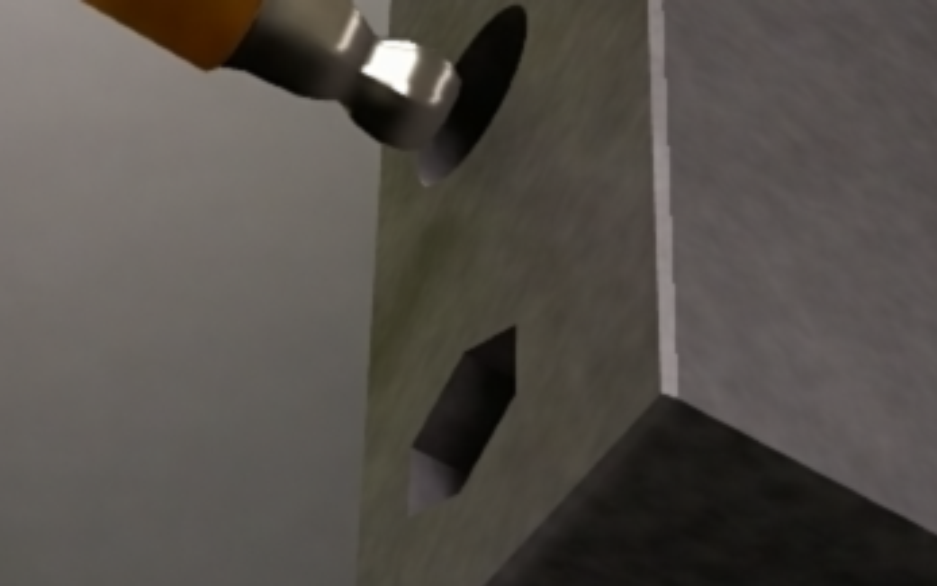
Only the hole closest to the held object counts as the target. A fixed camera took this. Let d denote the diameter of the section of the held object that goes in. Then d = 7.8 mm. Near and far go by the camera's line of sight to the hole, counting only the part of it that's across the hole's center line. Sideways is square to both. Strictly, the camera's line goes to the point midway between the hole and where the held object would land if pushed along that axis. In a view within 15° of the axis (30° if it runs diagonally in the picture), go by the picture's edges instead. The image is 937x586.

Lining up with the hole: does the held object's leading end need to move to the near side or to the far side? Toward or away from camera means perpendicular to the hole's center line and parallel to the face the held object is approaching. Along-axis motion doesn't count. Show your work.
Leading end at (440, 115), hole at (471, 95)
Gap along the axis ≈ 2.5 mm
Pushed straight in, it lands at (482, 137)
Its miss has a component of 30.0 px to the near side
Scale that way ≈ 6.06 px/mm
Offset = 30.0 / 6.06 = 5.0 mm
=> Far side
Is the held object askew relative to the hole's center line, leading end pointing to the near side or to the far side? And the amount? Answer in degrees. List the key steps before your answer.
If it were straight, the held object would be seen about 73° from end-on
It's seen about 78° from end-on
Its back end leans 78 - 73 = 5° to the far side, so its leading end points to the near side
=> 5° to the near side
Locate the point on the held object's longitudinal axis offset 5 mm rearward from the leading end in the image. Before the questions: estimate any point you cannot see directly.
(355, 66)
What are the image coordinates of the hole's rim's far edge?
(445, 81)
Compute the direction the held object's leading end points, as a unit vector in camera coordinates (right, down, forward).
[0.87, 0.44, 0.20]
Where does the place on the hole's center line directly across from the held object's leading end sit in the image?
(430, 73)
